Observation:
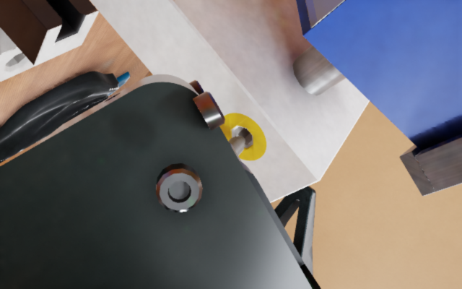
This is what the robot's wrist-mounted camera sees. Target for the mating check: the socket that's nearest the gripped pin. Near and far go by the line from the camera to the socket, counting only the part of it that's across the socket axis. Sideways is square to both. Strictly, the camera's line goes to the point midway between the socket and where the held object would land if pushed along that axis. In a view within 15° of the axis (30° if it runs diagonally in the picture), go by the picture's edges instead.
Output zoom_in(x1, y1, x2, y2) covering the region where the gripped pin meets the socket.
zoom_in(180, 90, 280, 190)
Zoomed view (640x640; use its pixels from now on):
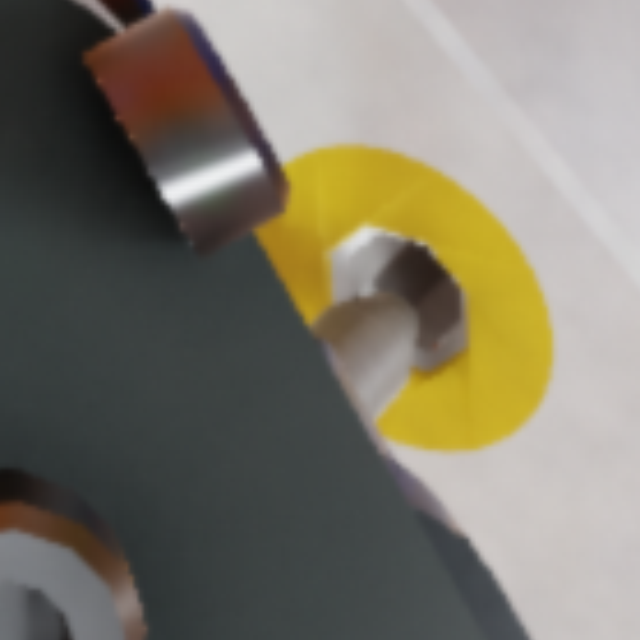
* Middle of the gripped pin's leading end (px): (394, 314)
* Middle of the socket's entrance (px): (396, 302)
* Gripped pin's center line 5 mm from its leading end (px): (361, 350)
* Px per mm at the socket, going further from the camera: 9.5
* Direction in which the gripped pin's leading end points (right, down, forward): [0.49, -0.52, 0.70]
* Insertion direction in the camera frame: [0.52, -0.52, 0.68]
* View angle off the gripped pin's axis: 44°
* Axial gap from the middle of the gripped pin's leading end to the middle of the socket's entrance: 1.1 mm
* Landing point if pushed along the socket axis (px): (401, 307)
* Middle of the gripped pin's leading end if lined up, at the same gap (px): (389, 309)
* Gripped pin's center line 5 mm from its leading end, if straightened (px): (359, 350)
